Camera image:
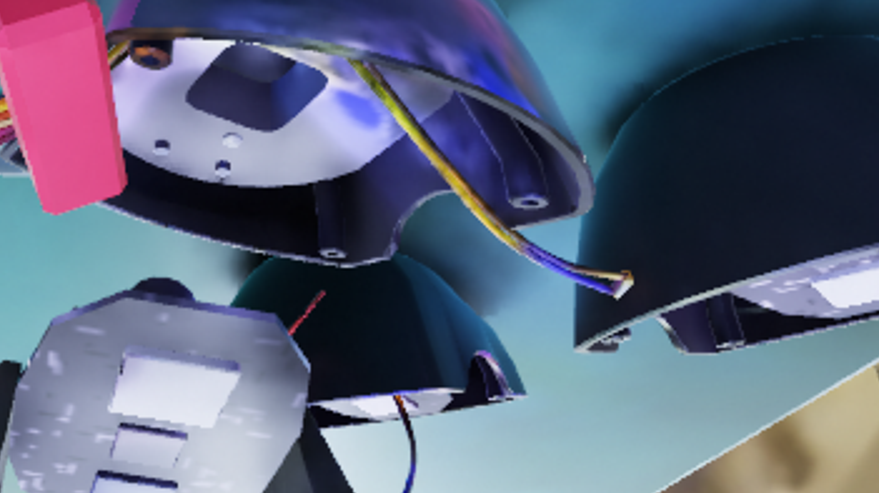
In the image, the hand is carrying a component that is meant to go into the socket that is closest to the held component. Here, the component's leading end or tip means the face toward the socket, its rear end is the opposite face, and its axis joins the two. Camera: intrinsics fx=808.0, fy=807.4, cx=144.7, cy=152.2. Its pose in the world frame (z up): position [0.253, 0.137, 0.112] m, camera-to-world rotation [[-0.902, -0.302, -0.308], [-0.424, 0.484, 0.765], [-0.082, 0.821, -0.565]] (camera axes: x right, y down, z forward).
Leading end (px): (160, 295)
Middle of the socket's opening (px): (255, 90)
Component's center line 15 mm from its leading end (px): (155, 373)
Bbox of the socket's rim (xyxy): [176, 35, 338, 137]
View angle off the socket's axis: 51°
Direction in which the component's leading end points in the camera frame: [0.07, -0.69, 0.72]
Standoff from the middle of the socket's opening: 36.0 mm
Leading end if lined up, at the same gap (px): (254, 269)
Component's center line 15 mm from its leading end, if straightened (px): (154, 382)
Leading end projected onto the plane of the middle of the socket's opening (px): (174, 124)
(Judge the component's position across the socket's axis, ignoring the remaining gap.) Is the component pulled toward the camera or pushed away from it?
pushed
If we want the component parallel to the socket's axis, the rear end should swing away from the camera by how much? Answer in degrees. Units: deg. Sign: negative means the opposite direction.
12
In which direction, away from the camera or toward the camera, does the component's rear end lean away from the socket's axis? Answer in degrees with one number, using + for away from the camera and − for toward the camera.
-12
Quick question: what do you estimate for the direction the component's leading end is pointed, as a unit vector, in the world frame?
[-0.08, 0.19, -0.98]
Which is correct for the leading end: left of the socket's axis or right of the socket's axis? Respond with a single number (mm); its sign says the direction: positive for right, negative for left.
-14.8
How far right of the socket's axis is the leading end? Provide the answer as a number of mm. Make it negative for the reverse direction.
-14.8
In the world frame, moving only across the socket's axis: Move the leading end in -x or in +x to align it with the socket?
-x
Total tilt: 12°
